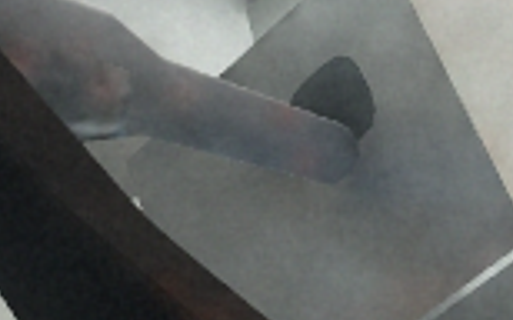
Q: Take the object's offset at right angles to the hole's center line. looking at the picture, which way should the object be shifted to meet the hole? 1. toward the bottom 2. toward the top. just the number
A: 2
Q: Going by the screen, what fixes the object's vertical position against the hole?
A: Bring it higher
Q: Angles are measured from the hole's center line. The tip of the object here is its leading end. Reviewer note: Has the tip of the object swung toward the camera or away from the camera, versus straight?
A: The tip has swung 1.6° toward the camera.
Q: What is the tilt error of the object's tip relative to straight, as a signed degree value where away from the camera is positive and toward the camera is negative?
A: -1.6°
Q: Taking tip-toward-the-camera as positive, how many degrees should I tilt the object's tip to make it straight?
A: -1.6 degrees
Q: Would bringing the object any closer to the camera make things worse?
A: Yes
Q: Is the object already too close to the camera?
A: Yes
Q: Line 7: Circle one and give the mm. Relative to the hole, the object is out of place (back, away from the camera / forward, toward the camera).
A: Forward, toward the camera, 4 mm
